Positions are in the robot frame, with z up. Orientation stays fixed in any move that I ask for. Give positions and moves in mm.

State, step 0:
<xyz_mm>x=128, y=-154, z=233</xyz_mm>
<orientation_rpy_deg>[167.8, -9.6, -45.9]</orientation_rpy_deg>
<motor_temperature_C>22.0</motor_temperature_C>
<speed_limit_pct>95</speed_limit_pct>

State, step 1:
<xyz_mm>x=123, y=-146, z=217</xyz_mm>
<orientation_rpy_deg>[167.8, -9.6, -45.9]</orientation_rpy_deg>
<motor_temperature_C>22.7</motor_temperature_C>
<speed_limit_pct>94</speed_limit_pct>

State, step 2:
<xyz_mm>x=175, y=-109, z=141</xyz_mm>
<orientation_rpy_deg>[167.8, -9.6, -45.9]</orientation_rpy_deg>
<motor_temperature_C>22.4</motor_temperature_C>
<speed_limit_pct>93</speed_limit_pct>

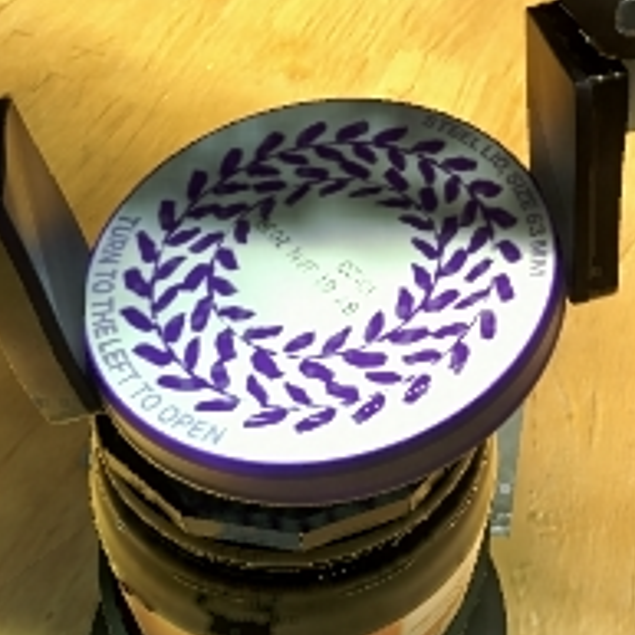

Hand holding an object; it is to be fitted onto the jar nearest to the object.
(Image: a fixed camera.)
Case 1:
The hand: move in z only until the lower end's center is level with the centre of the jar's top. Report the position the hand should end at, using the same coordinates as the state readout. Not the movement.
x=175, y=-109, z=127
